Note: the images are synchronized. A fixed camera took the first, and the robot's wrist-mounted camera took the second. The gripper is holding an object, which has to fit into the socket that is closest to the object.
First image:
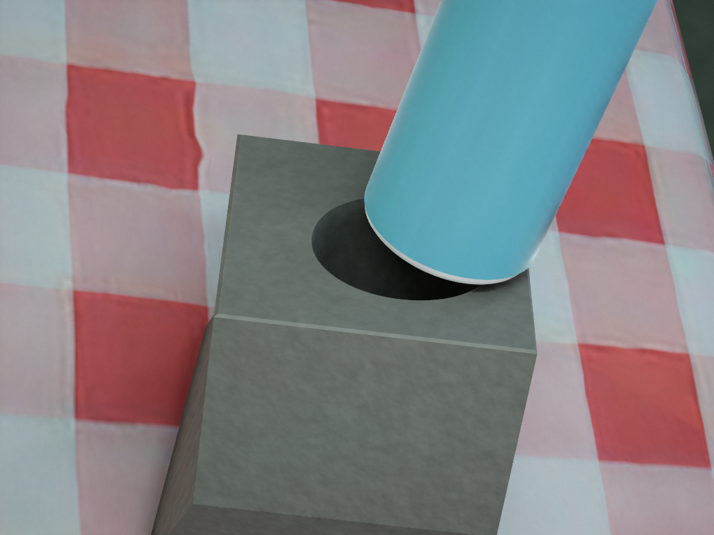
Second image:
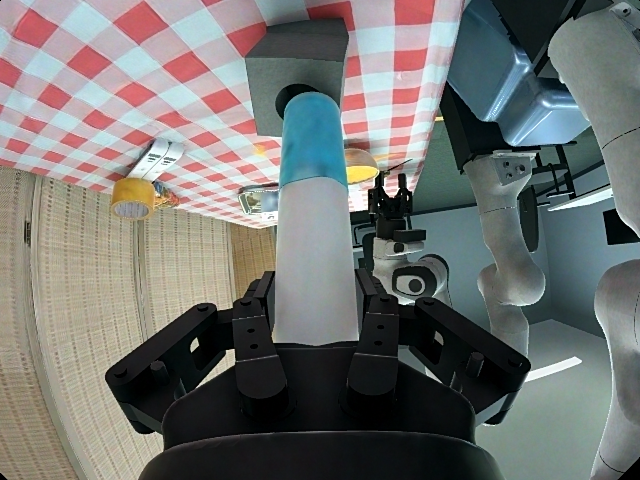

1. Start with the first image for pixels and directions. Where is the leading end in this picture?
(445, 231)
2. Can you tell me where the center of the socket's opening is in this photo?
(402, 247)
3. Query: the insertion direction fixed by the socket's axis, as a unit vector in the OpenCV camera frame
[-0.13, 0.82, 0.56]
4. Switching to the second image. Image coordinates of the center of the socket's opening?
(301, 106)
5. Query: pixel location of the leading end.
(311, 111)
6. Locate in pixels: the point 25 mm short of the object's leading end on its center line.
(312, 131)
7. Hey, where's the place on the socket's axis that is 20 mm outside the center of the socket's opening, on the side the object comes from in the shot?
(296, 120)
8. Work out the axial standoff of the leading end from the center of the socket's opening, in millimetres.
6.1
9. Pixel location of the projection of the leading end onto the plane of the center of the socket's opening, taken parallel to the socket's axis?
(313, 107)
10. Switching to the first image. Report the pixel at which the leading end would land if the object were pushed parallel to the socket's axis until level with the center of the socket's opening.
(441, 251)
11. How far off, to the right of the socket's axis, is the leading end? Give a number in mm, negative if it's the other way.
9.9
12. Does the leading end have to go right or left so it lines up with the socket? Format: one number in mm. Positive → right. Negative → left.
-9.9
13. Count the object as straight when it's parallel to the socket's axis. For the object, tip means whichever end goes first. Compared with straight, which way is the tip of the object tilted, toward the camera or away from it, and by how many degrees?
Away from the camera, 3°
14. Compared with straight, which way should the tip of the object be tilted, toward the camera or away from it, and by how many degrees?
Toward the camera, 3°
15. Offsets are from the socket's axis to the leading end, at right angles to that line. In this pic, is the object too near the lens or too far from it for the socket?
Too far
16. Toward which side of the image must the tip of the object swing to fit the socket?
Right
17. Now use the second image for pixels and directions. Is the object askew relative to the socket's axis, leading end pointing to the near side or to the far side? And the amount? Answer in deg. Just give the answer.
1° to the near side
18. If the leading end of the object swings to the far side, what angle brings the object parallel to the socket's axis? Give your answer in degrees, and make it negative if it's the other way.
1
